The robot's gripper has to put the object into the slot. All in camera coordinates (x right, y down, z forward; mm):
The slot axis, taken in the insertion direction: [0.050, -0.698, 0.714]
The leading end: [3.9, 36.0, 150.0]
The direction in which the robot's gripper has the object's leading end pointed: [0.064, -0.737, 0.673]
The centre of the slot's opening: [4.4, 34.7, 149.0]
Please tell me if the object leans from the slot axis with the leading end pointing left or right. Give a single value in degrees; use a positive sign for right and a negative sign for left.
1
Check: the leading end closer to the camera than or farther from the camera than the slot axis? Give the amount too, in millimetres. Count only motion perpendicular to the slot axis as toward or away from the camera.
Farther, 1.6 mm
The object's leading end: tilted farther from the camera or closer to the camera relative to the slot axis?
Closer
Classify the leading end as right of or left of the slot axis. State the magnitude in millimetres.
Left, 0.5 mm
